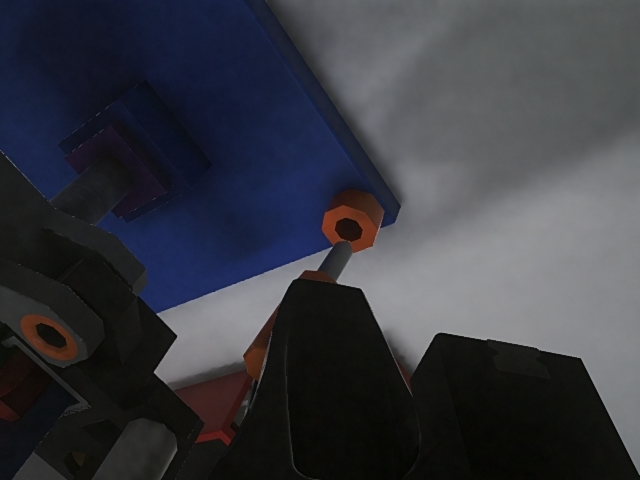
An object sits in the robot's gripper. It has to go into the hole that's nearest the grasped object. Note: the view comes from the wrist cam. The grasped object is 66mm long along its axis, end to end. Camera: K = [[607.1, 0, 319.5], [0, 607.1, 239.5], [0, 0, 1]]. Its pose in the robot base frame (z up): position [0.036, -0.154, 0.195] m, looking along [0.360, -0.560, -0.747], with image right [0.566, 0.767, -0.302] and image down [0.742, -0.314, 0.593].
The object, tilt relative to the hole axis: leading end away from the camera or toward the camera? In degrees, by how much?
away, 6.0 deg
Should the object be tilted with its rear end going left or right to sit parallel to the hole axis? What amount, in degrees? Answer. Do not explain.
right, 4.6 deg
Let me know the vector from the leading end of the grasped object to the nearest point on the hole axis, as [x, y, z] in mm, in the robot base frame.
[1.4, -4.4, 0.0]
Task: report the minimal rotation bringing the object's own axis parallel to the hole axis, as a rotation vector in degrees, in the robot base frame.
[2, 7, 0]
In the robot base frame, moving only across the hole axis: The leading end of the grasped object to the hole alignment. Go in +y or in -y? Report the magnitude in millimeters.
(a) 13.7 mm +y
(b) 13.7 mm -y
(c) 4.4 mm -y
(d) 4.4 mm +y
c
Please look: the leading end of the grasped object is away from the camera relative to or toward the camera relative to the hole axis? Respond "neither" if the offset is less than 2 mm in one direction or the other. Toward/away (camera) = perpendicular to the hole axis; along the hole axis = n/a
toward
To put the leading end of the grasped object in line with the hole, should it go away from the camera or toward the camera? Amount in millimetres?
away, 4.4 mm
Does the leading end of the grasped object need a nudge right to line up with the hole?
no
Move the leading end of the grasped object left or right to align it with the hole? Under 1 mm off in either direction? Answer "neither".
left
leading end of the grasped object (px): (346, 244)
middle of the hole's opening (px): (348, 229)
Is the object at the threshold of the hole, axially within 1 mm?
no
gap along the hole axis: 12.9 mm
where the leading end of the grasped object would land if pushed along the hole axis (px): (356, 223)
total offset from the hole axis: 4.6 mm
